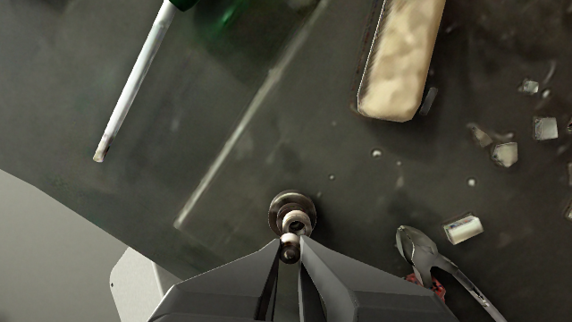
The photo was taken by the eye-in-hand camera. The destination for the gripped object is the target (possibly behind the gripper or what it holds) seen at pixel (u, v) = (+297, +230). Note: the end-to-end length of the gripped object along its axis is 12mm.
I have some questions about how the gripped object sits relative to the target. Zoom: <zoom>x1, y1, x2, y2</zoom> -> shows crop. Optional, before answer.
<zoom>240, 180, 340, 280</zoom>
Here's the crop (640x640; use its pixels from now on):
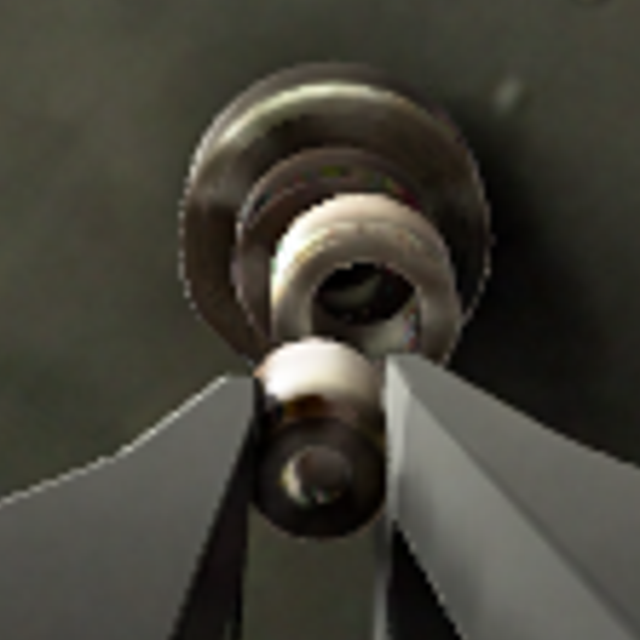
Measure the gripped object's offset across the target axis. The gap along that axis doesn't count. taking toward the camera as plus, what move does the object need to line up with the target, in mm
+5 mm
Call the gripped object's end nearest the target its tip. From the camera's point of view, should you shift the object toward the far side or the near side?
The near side
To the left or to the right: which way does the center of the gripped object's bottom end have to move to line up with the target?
Right
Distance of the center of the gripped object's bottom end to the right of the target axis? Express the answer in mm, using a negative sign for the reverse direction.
-4
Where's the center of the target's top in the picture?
[365, 322]
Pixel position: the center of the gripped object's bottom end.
[317, 397]
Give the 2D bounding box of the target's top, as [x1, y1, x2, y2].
[272, 233, 460, 407]
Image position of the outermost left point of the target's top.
[270, 323]
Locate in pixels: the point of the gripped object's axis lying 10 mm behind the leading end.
[317, 470]
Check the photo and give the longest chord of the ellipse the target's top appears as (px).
189 px
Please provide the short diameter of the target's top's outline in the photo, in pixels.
173 px
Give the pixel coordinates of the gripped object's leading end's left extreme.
[247, 398]
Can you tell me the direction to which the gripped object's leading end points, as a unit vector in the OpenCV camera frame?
[0.02, -0.21, 0.98]
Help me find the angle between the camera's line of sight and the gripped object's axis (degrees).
32 degrees
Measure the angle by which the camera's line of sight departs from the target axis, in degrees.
27 degrees
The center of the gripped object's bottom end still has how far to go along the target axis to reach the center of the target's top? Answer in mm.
4 mm
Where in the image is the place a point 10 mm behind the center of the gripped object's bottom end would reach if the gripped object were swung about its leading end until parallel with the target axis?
[317, 467]
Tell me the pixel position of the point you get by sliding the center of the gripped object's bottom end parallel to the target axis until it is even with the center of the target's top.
[317, 372]
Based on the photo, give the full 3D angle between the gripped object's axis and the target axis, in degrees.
1 degree
